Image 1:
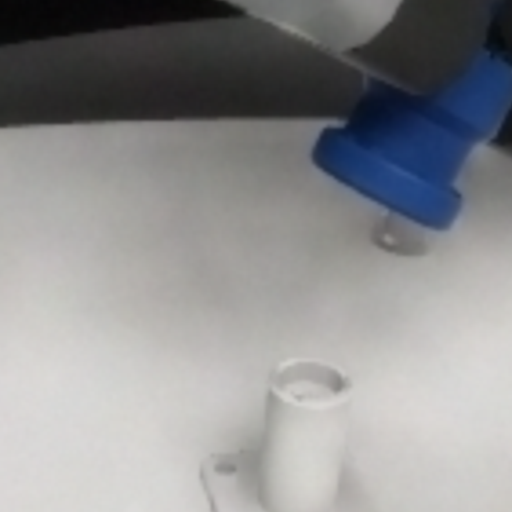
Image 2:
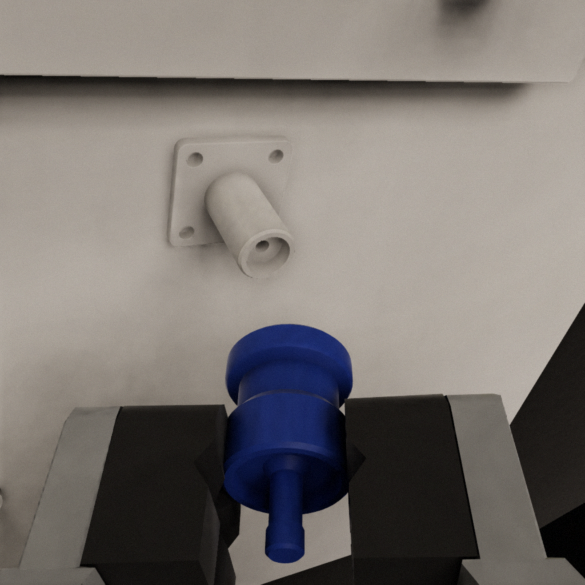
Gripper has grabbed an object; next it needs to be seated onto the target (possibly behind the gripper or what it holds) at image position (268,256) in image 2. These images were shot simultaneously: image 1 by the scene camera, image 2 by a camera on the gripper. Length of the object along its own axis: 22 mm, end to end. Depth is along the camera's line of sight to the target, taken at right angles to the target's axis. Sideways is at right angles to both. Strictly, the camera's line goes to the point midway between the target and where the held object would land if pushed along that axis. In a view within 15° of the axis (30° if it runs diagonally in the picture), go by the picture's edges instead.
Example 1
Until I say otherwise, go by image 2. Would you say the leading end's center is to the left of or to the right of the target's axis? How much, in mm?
4 mm left

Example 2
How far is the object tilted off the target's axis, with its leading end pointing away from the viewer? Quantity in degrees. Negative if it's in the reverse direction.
9.8

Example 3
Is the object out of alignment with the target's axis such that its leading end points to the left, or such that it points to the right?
right

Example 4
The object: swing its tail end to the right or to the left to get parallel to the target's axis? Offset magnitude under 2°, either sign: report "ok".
right

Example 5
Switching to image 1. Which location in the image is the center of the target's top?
[311, 379]

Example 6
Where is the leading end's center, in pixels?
[378, 195]

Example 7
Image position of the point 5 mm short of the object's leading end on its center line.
[404, 145]

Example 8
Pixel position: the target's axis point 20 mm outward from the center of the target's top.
[336, 182]

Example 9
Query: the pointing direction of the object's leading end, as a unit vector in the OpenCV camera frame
[-0.45, 0.84, 0.32]

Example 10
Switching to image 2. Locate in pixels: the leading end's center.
[289, 364]

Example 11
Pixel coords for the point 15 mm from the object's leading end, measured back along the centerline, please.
[286, 481]

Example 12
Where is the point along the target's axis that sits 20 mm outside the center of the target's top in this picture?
[333, 361]

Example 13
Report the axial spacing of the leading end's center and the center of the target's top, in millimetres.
18

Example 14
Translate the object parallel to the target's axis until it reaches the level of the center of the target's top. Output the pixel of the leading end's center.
[234, 266]

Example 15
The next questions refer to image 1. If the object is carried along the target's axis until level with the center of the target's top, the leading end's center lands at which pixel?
[351, 369]
